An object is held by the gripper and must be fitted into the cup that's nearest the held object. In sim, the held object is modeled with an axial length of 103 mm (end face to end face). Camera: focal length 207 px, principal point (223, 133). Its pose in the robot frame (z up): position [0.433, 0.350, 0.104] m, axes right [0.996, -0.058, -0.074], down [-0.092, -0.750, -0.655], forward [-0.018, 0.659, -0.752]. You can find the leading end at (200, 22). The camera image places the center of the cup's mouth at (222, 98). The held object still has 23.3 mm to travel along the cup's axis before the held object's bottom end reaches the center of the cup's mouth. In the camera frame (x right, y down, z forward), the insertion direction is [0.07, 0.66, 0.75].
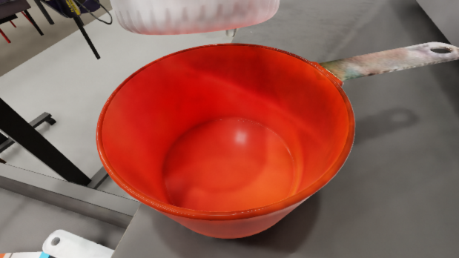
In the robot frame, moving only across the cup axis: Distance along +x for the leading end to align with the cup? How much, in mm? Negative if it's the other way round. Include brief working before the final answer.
Move right ≈ 4.3 mm, along [1.00, 0.05, 0.00]
Move farther from the camera ≈ -14.2 mm, along [-0.05, 1.00, 0.00]
x: 4.3 × 1.0 + -14.2 × -0.05 = 5.0 mm
Answer: +5.0
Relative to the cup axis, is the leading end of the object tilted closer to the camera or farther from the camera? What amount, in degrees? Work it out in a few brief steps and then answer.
If it were straight, the object would be seen about 70° from end-on
It's seen about 84° from end-on
Its top leans 84 - 70 = 14° farther from the camera, so its leading end points closer to the camera
Answer: 14° closer
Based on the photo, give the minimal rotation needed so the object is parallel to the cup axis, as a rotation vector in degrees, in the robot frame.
[14, -1, 0]
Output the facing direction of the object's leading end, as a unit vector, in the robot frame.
[-0.02, -0.24, -0.97]
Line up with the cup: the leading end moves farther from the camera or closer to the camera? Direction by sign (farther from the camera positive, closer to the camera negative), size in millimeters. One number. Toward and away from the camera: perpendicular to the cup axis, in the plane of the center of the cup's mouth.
-14.2
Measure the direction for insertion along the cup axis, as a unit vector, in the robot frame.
[0.00, 0.00, -1.00]
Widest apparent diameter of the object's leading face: 150 px
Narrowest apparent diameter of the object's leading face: 19 px
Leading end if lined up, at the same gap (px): (215, 39)
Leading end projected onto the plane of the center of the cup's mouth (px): (209, 79)
